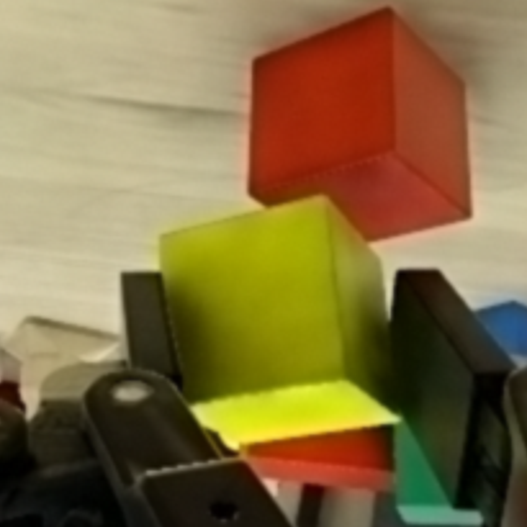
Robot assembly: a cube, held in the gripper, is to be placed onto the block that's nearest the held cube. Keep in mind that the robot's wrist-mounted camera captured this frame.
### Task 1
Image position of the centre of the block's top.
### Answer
x=360, y=208
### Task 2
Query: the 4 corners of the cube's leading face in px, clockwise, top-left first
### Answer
x=156, y=233, x=324, y=191, x=381, y=257, x=230, y=289
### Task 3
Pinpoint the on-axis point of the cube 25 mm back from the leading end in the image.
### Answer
x=285, y=389
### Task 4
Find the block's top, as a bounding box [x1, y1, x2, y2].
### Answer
[244, 153, 475, 253]
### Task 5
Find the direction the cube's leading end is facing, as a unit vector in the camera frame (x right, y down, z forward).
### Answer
[-0.02, -0.92, 0.40]
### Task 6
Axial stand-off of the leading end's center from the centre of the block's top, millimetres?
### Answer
12.1 mm
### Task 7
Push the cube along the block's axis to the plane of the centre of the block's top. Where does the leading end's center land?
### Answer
x=274, y=181
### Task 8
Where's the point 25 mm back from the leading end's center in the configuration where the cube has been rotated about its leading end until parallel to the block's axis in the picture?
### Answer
x=268, y=389
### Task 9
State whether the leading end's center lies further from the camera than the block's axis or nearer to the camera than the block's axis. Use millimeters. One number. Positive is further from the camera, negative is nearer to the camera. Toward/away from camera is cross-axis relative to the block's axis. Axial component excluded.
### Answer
-10.8
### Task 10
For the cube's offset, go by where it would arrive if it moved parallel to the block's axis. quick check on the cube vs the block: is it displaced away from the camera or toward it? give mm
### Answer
toward the camera, 10.8 mm
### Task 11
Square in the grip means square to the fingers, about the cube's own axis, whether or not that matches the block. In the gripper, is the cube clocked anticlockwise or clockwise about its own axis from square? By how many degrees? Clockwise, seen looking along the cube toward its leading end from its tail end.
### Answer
Anticlockwise, 31 deg
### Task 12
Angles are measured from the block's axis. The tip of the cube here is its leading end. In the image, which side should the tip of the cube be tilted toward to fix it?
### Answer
Right
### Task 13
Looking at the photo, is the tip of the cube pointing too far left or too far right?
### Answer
It's pointing too far left.
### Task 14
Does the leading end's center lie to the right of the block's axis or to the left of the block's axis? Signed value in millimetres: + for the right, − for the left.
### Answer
-14.9
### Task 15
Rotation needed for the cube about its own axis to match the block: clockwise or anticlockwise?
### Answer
Anticlockwise
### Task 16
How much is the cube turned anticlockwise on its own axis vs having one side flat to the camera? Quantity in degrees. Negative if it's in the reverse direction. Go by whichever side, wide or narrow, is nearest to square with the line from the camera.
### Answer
20
